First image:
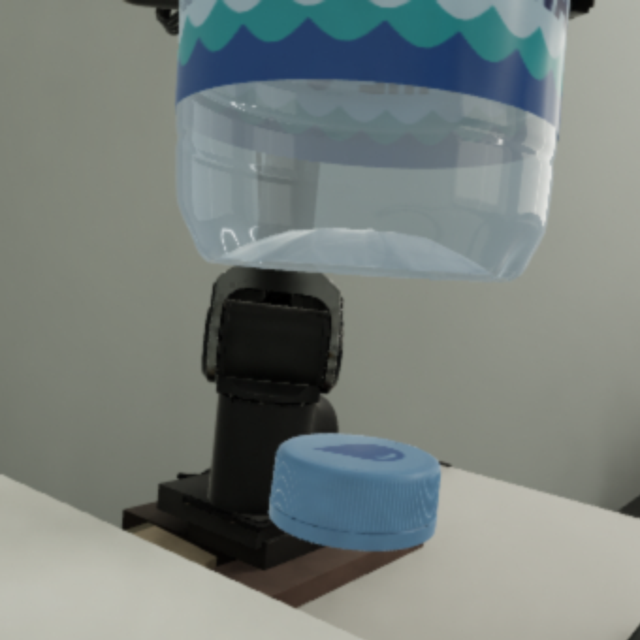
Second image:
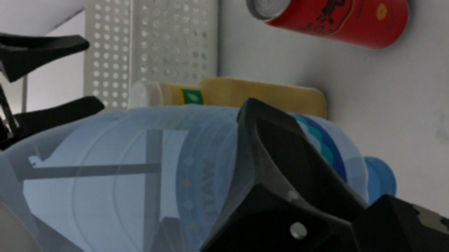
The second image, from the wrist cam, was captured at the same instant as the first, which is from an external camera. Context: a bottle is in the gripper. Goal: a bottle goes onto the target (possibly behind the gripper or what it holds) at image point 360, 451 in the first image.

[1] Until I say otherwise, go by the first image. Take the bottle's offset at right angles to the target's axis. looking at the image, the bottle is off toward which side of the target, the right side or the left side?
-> the left side
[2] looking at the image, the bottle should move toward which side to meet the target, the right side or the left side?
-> the right side
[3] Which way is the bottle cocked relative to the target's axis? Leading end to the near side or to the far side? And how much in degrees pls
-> 1.6° to the near side
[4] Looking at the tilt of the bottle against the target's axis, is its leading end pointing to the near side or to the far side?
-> Near side
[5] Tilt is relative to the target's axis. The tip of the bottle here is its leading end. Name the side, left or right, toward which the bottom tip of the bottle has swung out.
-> right
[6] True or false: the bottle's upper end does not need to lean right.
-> false
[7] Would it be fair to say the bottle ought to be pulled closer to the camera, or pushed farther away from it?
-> pushed
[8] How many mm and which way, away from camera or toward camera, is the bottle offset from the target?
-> 1.8 mm toward the camera.
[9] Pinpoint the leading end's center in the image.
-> (359, 272)
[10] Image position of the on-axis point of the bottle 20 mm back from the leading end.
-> (366, 157)
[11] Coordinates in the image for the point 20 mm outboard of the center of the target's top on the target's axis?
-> (372, 345)
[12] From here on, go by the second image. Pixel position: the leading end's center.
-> (318, 182)
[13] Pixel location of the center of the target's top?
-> (355, 186)
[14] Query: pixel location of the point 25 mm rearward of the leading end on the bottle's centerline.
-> (283, 185)
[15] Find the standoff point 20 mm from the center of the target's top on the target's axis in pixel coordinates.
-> (331, 188)
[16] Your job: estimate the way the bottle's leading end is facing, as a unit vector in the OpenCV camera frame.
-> [0.77, 0.04, 0.64]
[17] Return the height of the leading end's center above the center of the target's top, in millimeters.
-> 32.8
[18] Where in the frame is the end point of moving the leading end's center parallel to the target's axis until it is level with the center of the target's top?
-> (359, 179)
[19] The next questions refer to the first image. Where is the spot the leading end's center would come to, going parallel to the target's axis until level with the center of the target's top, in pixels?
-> (339, 451)
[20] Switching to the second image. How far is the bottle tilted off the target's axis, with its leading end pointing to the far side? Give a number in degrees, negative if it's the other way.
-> +3.2
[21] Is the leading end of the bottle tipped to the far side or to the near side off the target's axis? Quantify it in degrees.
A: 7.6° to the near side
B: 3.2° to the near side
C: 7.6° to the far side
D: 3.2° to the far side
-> D
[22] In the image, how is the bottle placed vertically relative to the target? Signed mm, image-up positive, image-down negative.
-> +3.2 mm
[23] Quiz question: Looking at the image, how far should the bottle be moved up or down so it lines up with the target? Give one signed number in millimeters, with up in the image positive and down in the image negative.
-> -3.2 mm
